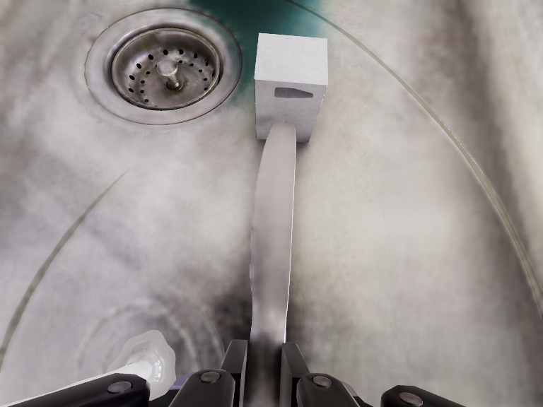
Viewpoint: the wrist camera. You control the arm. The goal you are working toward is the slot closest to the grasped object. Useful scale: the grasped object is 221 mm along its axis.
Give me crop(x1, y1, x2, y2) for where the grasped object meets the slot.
crop(190, 60, 350, 220)
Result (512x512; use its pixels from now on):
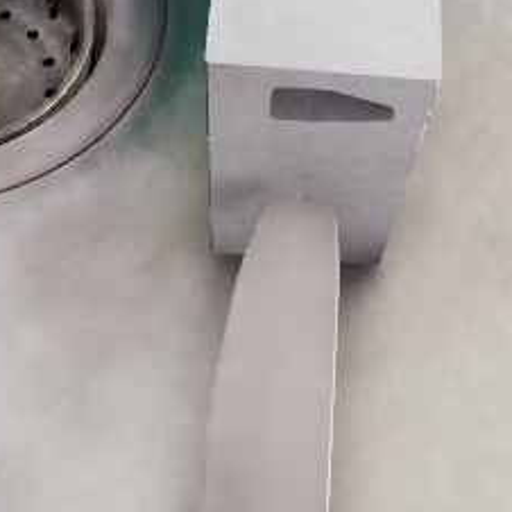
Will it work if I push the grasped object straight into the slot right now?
Not yet. Shift the grasped object 5 mm right and 11 mm toward the camera. Then guide it straight in.
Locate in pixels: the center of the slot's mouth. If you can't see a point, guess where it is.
(331, 107)
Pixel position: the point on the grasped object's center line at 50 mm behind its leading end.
(278, 475)
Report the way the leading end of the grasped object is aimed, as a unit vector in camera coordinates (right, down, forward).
[0.07, -0.94, 0.32]
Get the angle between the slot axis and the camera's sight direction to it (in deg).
47°
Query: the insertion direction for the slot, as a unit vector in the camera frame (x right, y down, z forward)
[0.06, -0.94, 0.33]
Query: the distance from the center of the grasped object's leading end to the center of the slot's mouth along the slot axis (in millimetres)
7 mm
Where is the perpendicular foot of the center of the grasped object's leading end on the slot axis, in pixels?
(330, 146)
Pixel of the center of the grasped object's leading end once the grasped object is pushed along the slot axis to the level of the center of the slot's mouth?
(300, 155)
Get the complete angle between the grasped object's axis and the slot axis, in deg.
1°
